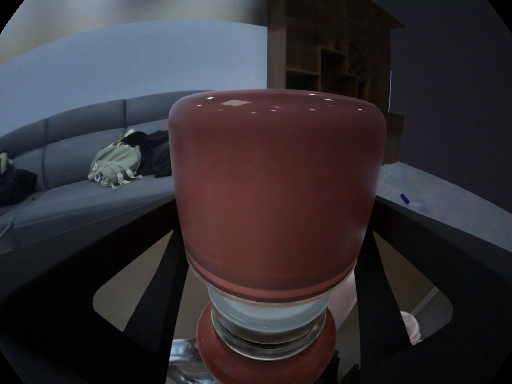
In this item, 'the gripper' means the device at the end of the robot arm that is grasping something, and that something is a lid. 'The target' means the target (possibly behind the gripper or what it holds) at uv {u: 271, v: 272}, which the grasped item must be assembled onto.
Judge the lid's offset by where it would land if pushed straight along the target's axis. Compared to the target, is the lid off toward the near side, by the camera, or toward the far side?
Toward the far side, 4.4 mm.
